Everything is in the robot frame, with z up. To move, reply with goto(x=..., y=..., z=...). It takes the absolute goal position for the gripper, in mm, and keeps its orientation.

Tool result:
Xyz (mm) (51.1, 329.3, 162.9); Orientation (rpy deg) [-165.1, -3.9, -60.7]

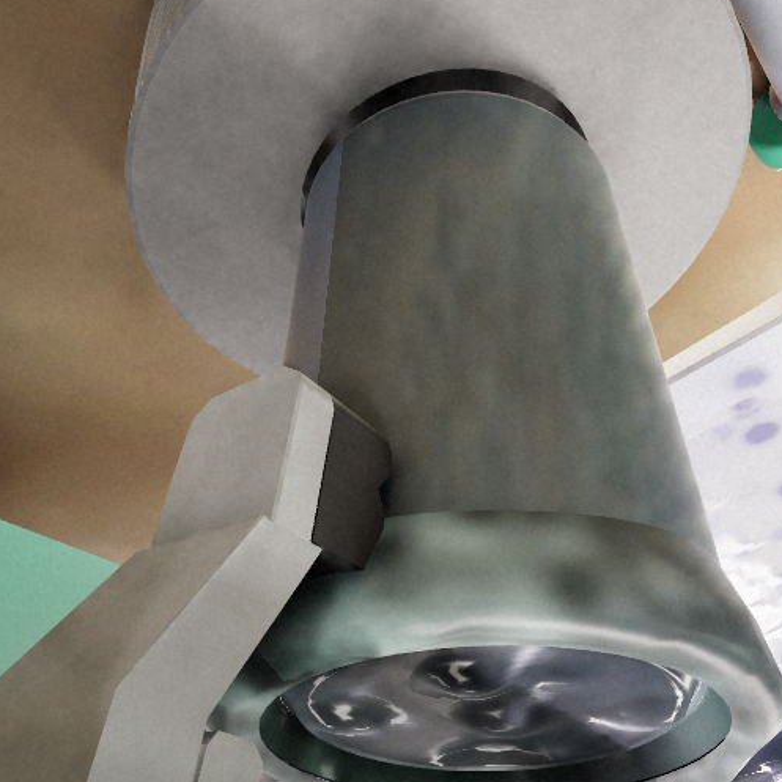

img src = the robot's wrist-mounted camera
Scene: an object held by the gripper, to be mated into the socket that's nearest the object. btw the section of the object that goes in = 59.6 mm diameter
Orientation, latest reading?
[-165.1, -3.9, -60.7]
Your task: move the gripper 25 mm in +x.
goto(x=76.1, y=329.3, z=162.9)
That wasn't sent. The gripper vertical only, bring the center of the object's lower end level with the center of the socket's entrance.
goto(x=51.1, y=329.3, z=156.9)
